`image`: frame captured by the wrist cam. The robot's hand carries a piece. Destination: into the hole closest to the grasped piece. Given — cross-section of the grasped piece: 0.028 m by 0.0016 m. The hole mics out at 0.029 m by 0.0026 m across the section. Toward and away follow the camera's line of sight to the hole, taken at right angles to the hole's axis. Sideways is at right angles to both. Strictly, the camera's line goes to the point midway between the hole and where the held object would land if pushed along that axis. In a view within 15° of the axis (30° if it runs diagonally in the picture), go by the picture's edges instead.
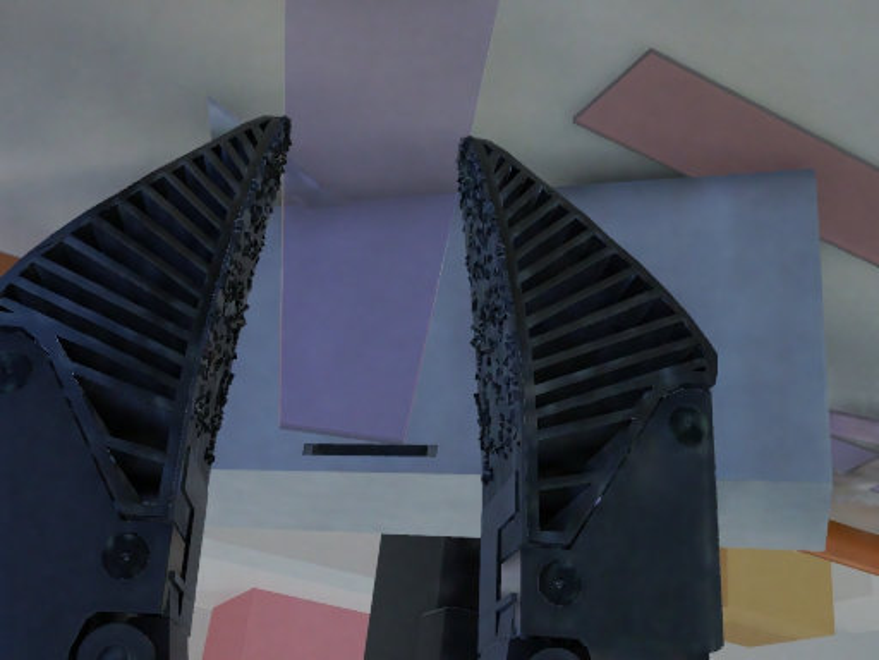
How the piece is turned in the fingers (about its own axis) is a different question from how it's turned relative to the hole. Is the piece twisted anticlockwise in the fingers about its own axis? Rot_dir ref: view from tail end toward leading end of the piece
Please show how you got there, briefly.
Across its leading end, its midline runs from (279, 425) to (403, 442)
Square in the fingers, that would run from (279, 429) to (403, 439)
So it's rolled about 4° clockwise
Final answer: No

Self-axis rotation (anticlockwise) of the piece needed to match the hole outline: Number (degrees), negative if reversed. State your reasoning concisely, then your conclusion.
Across its leading end, its midline runs from (279, 425) to (403, 442)
Matched to the hole, that would run from (280, 422) to (403, 445)
So it's rolled about 3° anticlockwise
Final answer: -3

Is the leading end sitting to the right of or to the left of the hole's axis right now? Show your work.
Leading end at (341, 434), hole at (368, 450)
Gap along the axis ≈ 11.4 mm
Pushed straight in, it lands at (359, 453)
Its miss has a component of 8.6 px to the left
Scale that way ≈ 4.31 px/mm
Offset = 8.6 / 4.31 = 2.0 mm
Final answer: Left

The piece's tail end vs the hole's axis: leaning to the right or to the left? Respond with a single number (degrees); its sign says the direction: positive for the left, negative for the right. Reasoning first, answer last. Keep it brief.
Leading end at (341, 434)
50 mm back along its center line: (357, 301)
If it were straight, that would be at (242, 329)
The difference has a component of 102.9 px to the right
At about 5.44 px/mm, that's 102.9 / 5.44 = 18.9 mm
Its tail end leans asin(18.9 / 50) = 22° that way, so its leading end points to the left
Final answer: -22
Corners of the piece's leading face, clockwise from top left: (280, 422), (403, 439), (403, 445), (279, 428)
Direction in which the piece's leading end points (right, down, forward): [-0.13, 0.58, 0.81]
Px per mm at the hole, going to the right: 4.3
